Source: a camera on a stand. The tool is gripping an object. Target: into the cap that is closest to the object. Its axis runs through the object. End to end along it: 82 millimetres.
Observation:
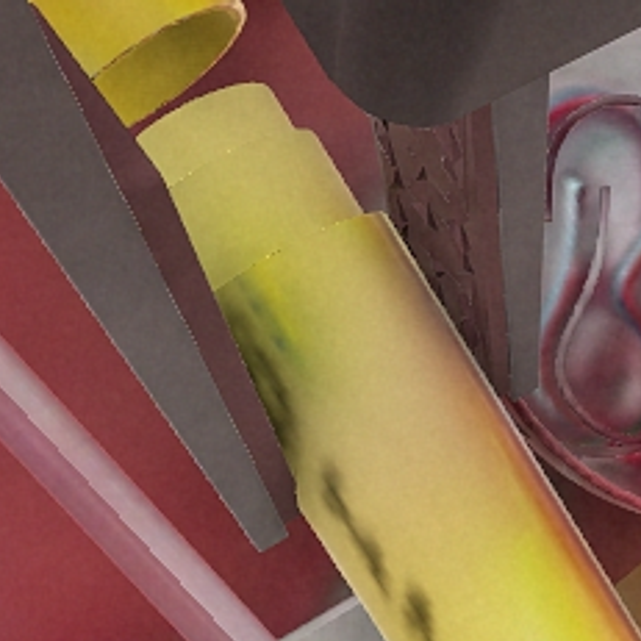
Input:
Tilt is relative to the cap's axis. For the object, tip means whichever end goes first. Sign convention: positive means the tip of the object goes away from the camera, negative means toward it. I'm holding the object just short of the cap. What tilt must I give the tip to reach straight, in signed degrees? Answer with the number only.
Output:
-3
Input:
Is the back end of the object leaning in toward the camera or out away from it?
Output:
toward
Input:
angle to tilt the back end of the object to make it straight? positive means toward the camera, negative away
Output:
-3°
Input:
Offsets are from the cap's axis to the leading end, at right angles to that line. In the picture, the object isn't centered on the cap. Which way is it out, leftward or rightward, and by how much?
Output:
Rightward, 0.6 mm
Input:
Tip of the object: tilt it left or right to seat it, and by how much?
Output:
Left by 7°
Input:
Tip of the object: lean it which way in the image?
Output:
Left
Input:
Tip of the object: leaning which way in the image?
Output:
Right
